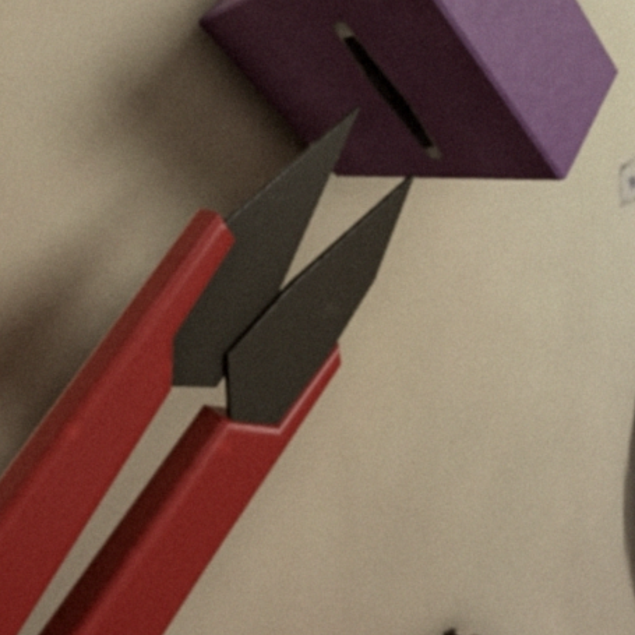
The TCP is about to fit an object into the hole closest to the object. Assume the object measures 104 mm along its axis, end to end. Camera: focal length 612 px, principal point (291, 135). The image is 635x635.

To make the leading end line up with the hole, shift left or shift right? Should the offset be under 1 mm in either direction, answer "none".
Left

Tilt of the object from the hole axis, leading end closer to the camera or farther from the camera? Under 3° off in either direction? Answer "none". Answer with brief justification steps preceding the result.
If it were straight, the object would be seen about 61° from end-on
It's seen about 61° from end-on
Its back end leans 61 - 61 = 0°
So: none

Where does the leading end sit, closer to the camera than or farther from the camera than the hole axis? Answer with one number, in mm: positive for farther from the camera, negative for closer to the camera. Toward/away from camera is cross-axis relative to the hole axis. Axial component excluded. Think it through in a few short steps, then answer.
Leading end at (386, 140), hole at (390, 94)
Gap along the axis ≈ 8.1 mm
Pushed straight in, it lands at (417, 94)
Its miss has a component of 14.7 px closer to the camera
Scale that way ≈ 4.16 px/mm
Offset = 14.7 / 4.16 = 3.5 mm
So: -3.5

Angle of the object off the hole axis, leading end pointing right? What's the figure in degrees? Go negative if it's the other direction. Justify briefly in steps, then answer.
Leading end at (386, 140)
50 mm back along its center line: (111, 538)
If it were straight, that would be at (116, 541)
The difference has a component of 5.9 px left
At about 11.13 px/mm, that's 5.9 / 11.13 = 0.5 mm
Its back end leans asin(0.5 / 50) = 1° that way, so its leading end points right
So: +1
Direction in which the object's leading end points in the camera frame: [0.56, -0.72, 0.41]
